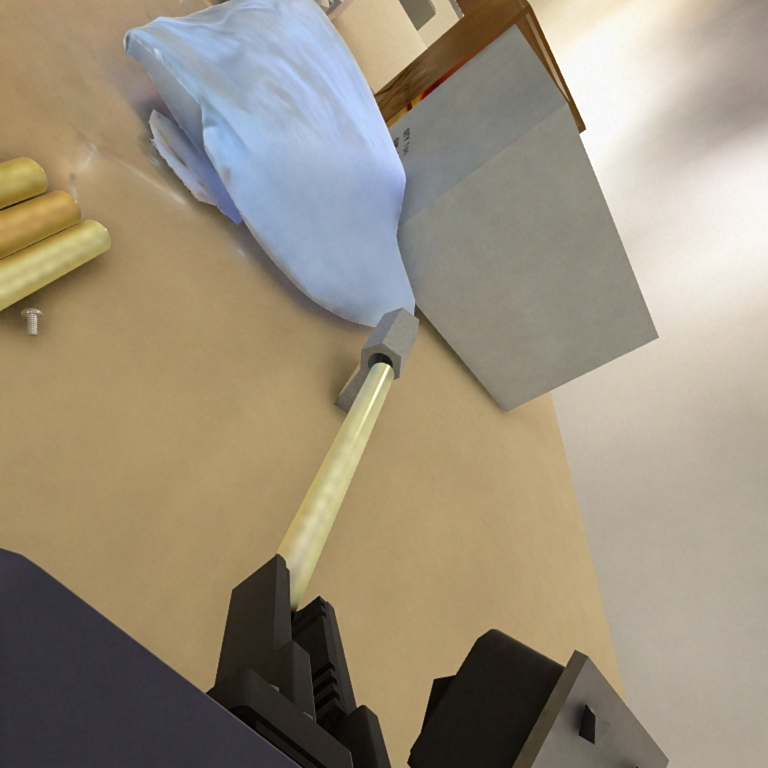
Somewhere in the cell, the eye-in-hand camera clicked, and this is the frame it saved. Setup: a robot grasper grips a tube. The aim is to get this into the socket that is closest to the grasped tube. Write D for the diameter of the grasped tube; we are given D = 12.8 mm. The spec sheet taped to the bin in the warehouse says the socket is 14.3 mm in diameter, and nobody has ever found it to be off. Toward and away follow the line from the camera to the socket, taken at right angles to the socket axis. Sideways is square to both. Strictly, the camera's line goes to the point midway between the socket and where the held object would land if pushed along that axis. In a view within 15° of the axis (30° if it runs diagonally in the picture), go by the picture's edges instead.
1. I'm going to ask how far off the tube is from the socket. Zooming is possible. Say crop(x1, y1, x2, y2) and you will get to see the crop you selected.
crop(320, 320, 440, 440)
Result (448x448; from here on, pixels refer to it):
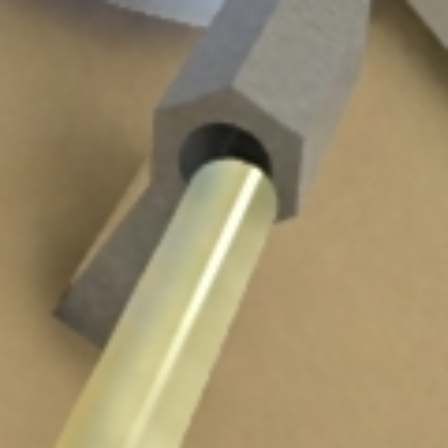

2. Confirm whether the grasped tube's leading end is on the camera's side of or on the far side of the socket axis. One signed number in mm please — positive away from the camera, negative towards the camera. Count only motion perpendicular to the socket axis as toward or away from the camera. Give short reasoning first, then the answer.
Leading end at (232, 200), socket at (224, 166)
Gap along the axis ≈ 14.1 mm
Pushed straight in, it lands at (256, 154)
Its miss has a component of 24.8 px towards the camera
Scale that way ≈ 5.8 px/mm
Offset = 24.8 / 5.8 = 4.3 mm
Answer: -4.3

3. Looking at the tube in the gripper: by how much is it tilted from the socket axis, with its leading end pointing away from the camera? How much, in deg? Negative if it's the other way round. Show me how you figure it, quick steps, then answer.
If it were straight, the tube would be seen about 32° from end-on
It's seen about 31° from end-on
Its rear end leans 32 - 31 = 1° towards the camera, so its leading end points away from the camera
Answer: 1

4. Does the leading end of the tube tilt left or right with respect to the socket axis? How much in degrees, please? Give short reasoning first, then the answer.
Leading end at (232, 200)
50 mm back along its center line: (139, 400)
If it were straight, that would be at (129, 402)
The difference has a component of 8.0 px right
At about 8.5 px/mm, that's 8.0 / 8.5 = 0.9 mm
Its rear end leans asin(0.9 / 50) = 1° that way, so its leading end points left
Answer: 1° left

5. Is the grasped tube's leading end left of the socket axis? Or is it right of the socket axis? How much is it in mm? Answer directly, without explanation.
3.4 mm right

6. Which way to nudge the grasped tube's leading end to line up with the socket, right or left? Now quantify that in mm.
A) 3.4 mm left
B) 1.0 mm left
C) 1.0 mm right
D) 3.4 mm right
A

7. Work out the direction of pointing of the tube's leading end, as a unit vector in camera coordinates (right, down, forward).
[0.22, -0.49, 0.85]

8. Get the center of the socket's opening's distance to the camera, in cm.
27.2 cm
